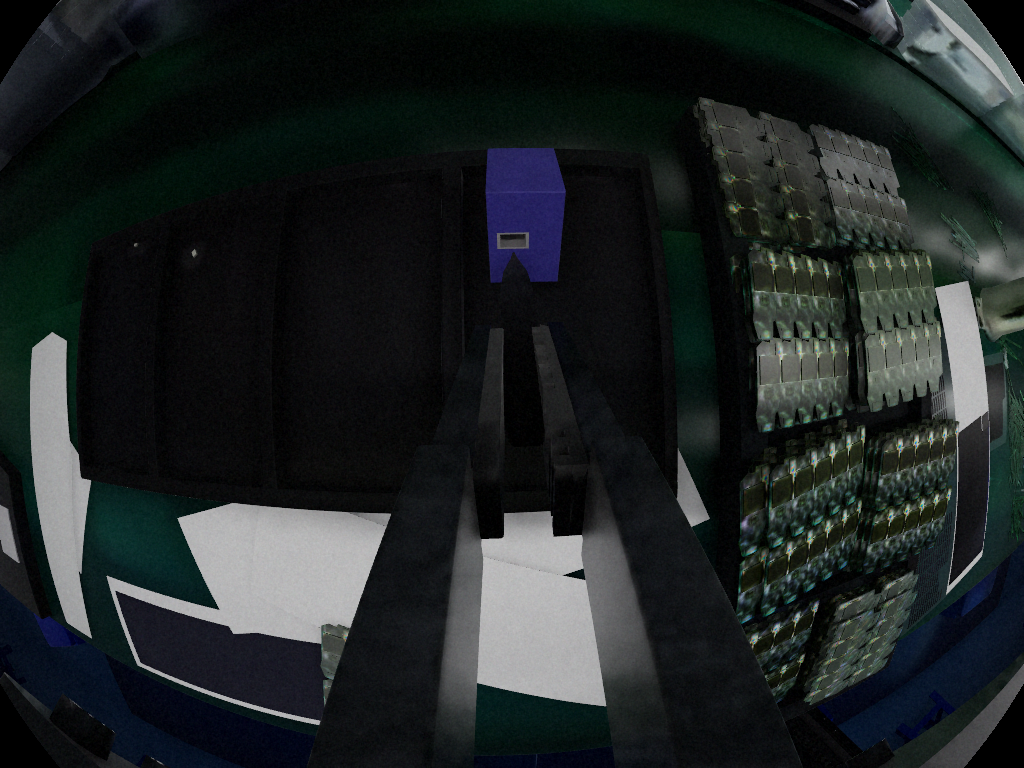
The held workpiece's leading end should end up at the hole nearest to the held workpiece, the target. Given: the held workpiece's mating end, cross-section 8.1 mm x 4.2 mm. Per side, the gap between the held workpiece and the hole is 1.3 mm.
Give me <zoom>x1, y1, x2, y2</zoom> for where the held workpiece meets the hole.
<zoom>450, 220, 550, 320</zoom>
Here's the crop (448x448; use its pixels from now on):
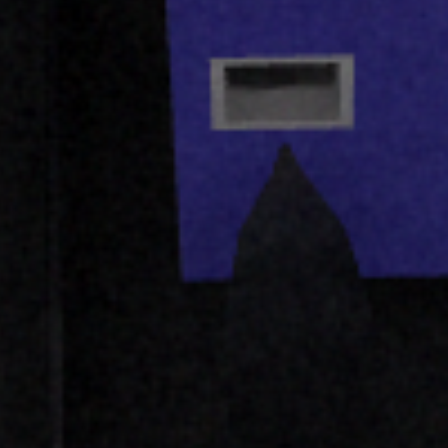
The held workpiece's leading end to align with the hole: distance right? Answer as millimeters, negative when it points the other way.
0.0
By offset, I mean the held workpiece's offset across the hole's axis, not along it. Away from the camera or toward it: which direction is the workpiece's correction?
Toward the camera.
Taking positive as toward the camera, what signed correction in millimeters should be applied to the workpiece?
+2.8 mm
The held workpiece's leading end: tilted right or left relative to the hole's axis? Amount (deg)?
0°
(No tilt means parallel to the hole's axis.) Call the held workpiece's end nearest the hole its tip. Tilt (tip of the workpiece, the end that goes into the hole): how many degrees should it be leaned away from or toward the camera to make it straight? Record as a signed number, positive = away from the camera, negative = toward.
-24°
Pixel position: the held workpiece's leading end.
[285, 152]
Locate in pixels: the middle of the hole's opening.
[282, 93]
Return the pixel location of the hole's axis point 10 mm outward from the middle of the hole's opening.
[285, 157]
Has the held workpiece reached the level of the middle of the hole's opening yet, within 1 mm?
no
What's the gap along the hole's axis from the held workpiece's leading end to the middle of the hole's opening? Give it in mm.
5.7 mm
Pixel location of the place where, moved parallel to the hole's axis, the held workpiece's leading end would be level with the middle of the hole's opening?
[283, 116]
